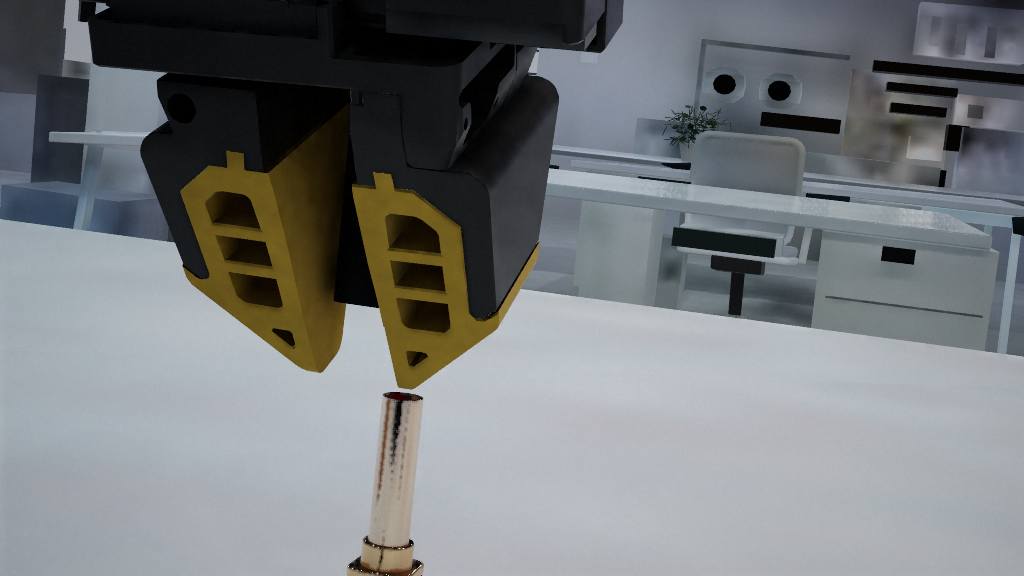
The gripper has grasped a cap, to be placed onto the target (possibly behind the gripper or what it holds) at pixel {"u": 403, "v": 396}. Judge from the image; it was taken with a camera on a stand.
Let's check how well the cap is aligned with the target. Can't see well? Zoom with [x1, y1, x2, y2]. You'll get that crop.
[250, 260, 450, 460]
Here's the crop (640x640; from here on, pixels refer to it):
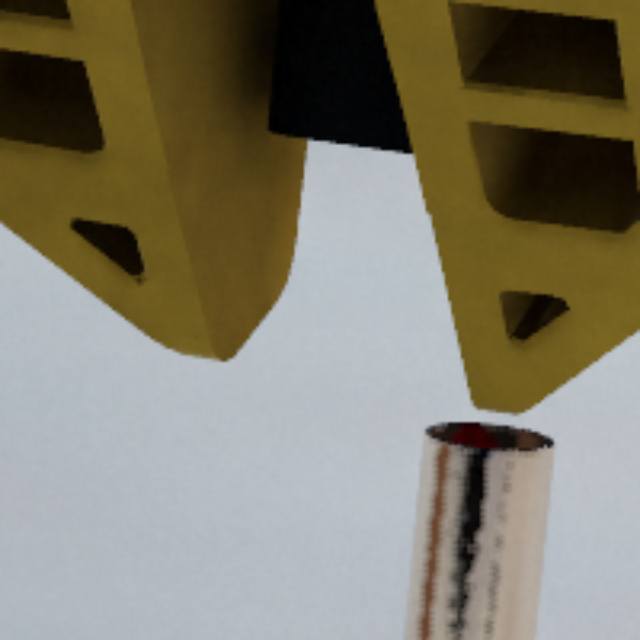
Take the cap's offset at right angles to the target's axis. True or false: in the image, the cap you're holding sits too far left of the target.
True
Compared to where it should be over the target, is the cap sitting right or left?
left
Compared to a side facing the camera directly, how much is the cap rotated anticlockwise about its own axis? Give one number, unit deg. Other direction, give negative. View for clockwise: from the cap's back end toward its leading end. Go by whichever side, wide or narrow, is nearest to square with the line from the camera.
-21
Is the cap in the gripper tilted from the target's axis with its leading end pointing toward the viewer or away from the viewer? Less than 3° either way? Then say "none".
none
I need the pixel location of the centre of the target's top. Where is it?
(489, 435)
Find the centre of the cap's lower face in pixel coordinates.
(394, 135)
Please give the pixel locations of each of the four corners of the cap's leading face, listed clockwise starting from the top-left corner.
(253, 131), (335, 111), (531, 139), (457, 161)
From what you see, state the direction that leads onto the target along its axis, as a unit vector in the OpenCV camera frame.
[-0.11, 0.99, 0.12]
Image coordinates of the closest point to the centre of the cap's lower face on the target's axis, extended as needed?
(518, 152)
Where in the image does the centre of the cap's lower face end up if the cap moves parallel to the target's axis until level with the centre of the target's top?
(366, 418)
